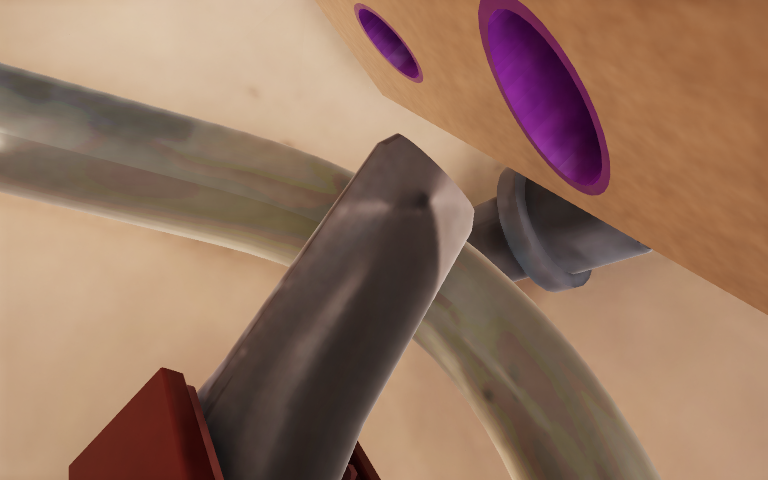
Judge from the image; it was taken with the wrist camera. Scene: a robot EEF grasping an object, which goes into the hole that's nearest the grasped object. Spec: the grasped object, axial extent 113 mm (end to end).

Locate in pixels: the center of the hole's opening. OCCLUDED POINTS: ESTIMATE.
(546, 109)

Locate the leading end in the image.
(438, 176)

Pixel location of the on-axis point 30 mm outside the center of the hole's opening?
(405, 248)

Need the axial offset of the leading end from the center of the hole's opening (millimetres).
16.2 mm

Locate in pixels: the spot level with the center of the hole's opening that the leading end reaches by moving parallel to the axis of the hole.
(501, 114)

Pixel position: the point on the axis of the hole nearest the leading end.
(470, 184)

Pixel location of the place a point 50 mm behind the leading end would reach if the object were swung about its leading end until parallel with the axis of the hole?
(242, 369)

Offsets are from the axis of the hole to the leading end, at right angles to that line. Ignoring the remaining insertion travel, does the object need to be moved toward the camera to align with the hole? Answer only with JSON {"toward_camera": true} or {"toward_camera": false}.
{"toward_camera": true}

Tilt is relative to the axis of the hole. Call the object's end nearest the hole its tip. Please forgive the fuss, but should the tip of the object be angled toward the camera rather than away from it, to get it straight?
Yes

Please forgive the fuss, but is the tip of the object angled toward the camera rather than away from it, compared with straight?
No

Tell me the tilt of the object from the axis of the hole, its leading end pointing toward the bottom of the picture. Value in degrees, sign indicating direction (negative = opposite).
-13

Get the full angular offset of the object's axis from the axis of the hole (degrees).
14°
